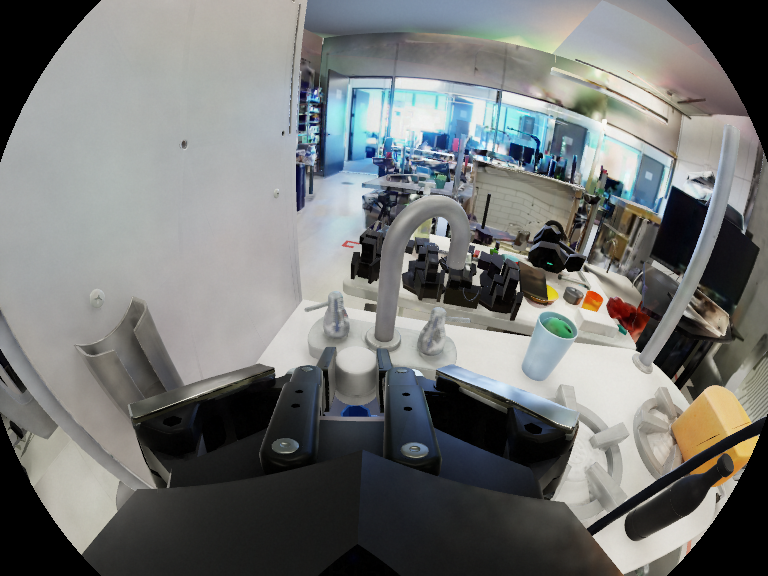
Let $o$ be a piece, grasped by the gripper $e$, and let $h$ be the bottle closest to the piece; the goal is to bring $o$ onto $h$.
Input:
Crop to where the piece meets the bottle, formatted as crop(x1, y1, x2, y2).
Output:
crop(310, 340, 420, 450)
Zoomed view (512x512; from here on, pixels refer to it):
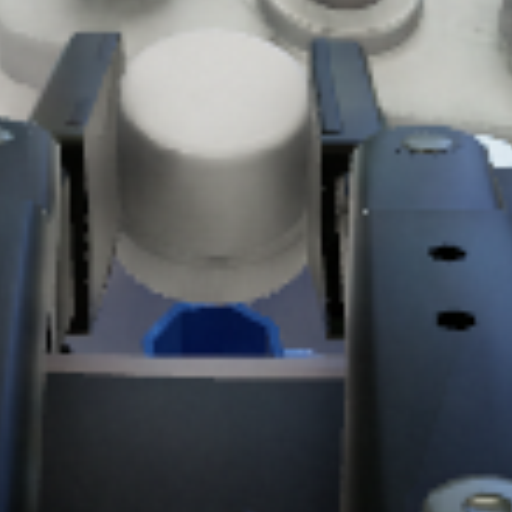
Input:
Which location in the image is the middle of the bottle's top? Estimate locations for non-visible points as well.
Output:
(213, 353)
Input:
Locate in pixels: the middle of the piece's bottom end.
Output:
(213, 225)
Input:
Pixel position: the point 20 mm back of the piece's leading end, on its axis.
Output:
(214, 107)
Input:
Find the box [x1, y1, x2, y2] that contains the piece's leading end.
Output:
[107, 151, 317, 306]
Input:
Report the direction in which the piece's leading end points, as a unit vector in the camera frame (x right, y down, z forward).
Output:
[-0.08, 0.88, 0.47]
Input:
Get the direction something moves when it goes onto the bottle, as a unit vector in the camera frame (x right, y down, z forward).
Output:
[-0.08, 0.85, 0.52]
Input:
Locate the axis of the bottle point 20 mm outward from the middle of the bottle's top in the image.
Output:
(214, 270)
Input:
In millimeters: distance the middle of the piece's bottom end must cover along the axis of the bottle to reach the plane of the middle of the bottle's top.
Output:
29 mm
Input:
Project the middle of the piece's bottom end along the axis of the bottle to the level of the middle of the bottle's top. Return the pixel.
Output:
(211, 349)
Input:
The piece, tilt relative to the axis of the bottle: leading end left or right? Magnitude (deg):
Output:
0°
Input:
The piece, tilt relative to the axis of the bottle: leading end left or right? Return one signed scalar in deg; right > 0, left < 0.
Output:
0
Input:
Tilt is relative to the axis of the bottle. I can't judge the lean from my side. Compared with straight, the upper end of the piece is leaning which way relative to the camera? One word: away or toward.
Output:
away
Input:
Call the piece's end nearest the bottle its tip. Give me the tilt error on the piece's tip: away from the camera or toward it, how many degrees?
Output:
Toward the camera, 3°
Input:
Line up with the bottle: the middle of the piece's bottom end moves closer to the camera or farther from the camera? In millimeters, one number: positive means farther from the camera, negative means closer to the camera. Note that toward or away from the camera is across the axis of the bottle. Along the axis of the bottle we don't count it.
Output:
-1
